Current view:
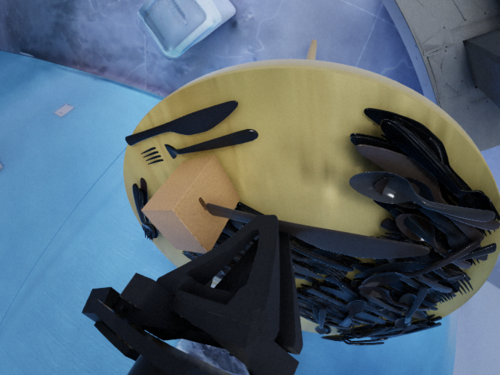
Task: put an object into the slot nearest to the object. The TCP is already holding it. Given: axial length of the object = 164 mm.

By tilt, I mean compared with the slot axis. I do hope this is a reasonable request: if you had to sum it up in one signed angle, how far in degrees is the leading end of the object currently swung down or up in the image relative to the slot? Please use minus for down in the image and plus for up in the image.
+9°
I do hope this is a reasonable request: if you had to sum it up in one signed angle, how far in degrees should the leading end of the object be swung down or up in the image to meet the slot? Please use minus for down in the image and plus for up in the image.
-9°
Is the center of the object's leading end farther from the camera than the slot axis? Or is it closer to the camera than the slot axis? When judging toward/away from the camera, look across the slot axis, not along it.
Closer
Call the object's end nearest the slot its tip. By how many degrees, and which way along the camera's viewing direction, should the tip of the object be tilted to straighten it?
10° toward the camera
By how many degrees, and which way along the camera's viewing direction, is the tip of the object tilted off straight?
10° away from the camera
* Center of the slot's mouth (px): x=203, y=204
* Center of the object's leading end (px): x=209, y=208
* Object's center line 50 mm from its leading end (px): x=252, y=219
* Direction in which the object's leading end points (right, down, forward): [-0.65, -0.06, 0.76]
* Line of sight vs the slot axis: 46 degrees
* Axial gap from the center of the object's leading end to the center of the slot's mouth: 9.7 mm
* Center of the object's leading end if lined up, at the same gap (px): x=211, y=203
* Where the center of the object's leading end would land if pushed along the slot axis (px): x=200, y=209
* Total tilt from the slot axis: 14 degrees
